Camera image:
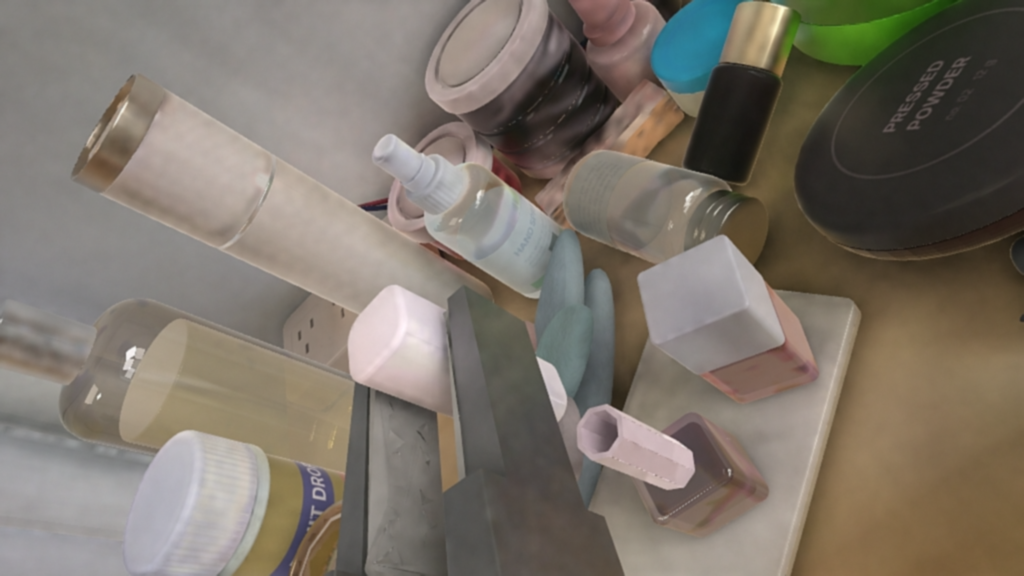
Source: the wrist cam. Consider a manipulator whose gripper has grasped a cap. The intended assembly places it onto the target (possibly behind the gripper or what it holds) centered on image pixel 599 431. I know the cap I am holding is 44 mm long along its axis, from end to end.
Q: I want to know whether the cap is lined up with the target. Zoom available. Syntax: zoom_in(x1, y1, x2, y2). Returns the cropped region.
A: zoom_in(320, 206, 690, 576)
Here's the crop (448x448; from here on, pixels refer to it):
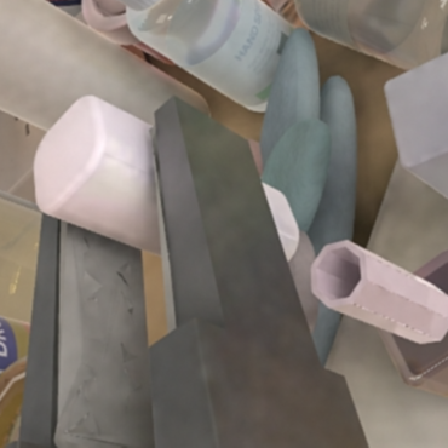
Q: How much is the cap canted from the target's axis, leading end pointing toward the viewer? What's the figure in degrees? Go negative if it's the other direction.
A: 4.5
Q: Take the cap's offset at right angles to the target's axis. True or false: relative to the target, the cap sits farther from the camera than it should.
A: False
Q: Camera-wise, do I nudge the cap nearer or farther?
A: farther
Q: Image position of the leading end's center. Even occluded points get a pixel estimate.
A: (261, 238)
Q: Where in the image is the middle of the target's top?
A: (338, 273)
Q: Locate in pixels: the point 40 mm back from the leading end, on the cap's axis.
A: (82, 159)
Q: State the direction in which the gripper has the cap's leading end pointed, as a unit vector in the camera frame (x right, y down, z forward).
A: [0.69, 0.41, 0.59]
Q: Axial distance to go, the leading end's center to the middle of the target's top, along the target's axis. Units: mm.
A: 26.6 mm
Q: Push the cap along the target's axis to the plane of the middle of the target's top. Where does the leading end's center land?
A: (341, 274)
